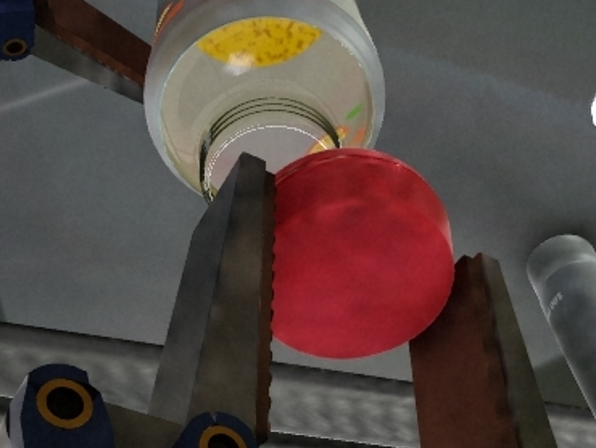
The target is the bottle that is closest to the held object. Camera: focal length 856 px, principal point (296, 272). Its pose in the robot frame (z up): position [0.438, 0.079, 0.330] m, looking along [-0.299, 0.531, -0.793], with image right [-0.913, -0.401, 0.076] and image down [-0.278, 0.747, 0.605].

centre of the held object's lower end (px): (341, 228)
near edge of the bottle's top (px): (262, 122)
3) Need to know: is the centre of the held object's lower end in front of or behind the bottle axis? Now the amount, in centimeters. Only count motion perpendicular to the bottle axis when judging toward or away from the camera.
0.1 cm in front
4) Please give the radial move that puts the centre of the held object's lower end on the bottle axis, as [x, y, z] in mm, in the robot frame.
[10.0, 6.8, 0.0]
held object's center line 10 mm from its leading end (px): (346, 260)
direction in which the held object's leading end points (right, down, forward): [-0.06, -0.62, 0.78]
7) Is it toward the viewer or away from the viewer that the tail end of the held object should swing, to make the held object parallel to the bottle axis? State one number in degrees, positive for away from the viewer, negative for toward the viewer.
-1.2
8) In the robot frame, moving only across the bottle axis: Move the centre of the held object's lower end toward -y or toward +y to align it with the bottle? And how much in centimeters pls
0.7 cm +y
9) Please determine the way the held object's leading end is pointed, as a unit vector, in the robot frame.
[-0.01, -0.03, -1.00]
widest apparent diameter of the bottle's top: 140 px
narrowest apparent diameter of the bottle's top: 119 px
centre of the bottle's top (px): (274, 184)
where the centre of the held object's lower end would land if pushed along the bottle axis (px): (329, 173)
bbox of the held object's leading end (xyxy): [245, 144, 437, 301]
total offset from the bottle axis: 1.2 cm
